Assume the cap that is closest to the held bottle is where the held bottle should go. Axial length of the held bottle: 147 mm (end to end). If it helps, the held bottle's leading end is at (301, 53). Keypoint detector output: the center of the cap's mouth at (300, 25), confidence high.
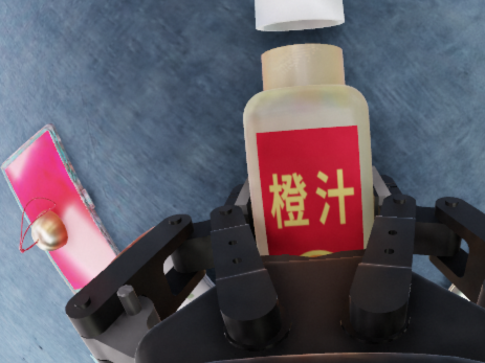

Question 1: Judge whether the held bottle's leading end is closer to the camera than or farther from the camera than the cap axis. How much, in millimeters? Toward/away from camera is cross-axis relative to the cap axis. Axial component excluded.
Unclear from this view: somewhere between 8.0 mm closer and 9.0 mm farther. I'd look again from closer, or from another side.

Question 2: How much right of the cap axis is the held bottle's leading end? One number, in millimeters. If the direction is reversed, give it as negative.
-0.2

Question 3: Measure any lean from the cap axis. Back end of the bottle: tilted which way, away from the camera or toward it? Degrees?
Toward the camera, 11°

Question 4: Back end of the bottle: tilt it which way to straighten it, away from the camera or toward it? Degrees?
Away from the camera, 11°
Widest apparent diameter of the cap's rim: 79 px
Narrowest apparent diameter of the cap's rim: 9 px
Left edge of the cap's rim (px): (260, 29)
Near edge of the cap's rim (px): (299, 20)
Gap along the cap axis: 13.3 mm
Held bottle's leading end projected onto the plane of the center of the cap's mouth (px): (299, 23)
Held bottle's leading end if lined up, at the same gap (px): (302, 54)
